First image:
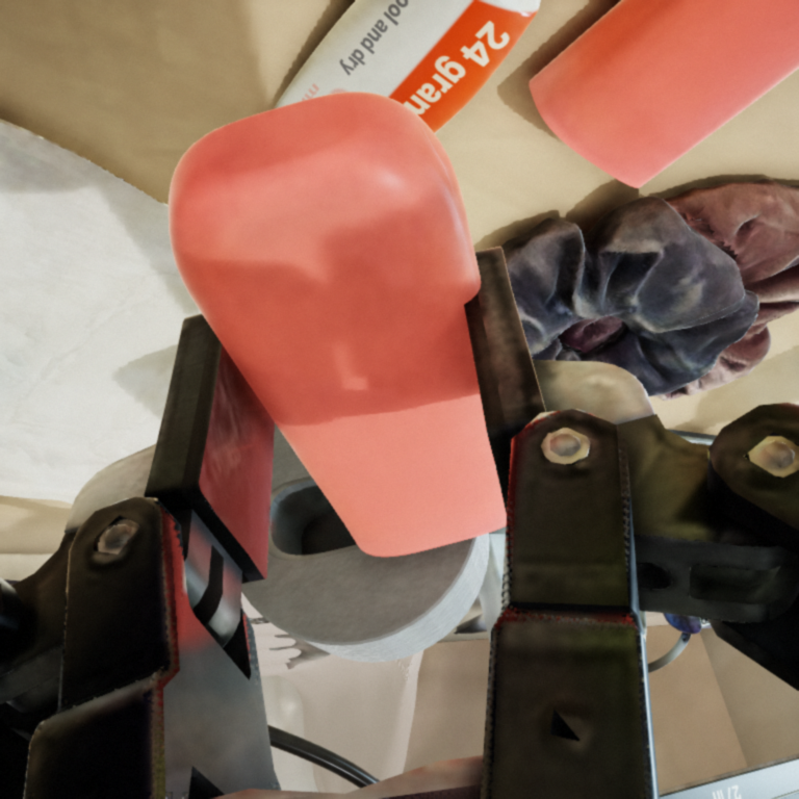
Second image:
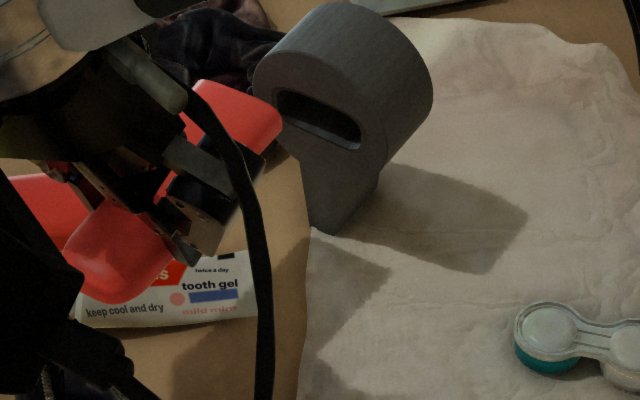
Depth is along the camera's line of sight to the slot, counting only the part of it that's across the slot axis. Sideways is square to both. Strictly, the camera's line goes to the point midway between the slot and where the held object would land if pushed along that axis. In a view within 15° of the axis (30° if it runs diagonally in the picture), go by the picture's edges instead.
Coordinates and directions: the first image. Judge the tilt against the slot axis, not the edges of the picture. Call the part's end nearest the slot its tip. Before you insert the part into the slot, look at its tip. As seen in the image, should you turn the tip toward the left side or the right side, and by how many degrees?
The left side, 2.5 degrees
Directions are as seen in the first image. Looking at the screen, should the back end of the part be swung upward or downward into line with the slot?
downward
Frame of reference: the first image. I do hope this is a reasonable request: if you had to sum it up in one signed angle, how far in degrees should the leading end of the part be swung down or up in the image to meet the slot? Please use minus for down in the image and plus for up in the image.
+5.0°
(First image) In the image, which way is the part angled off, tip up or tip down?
Tip down
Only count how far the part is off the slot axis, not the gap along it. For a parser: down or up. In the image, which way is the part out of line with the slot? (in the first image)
down
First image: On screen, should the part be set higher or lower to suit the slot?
higher
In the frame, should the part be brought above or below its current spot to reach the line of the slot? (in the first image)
Above
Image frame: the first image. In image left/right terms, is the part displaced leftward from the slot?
No
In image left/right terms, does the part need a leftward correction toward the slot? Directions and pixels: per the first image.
Yes
